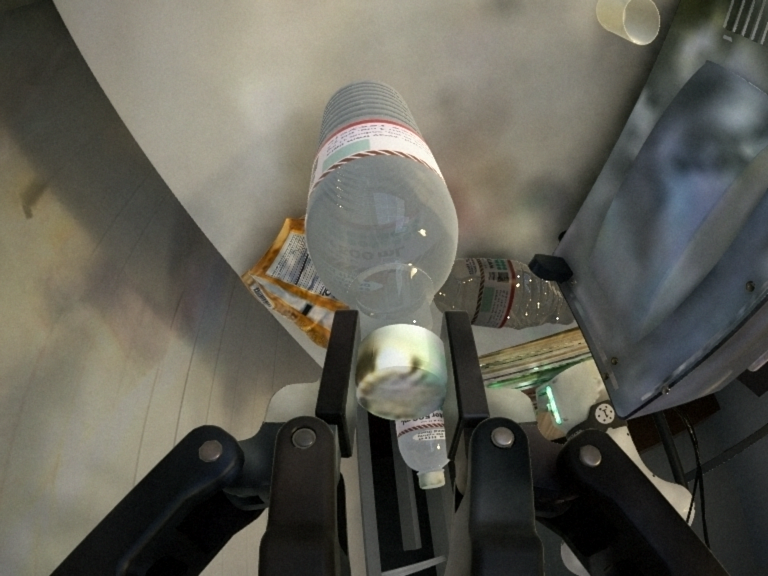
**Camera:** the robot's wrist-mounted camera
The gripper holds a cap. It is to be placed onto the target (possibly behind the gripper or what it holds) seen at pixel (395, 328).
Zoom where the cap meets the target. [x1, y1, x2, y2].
[300, 230, 480, 410]
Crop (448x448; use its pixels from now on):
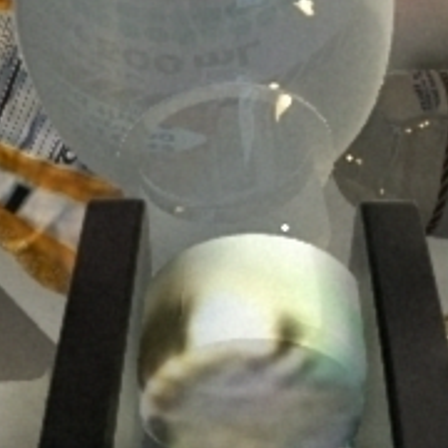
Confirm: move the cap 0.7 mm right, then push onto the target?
No. That move goes the wrong way. Tilt the cap's tail end 6 deg right and 14 deg away from the camera, pivoting on its leading end. Shift the cap 0.7 mm left. Then slide it straight on.
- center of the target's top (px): (237, 245)
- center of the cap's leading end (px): (253, 320)
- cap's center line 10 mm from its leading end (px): (252, 384)
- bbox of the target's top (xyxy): [142, 184, 330, 296]
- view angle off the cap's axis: 46 deg
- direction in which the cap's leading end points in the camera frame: [0.04, -0.56, 0.82]
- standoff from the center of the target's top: 11.4 mm
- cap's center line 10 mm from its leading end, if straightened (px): (264, 394)
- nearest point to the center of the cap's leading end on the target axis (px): (247, 321)
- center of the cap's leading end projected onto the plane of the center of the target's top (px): (242, 243)
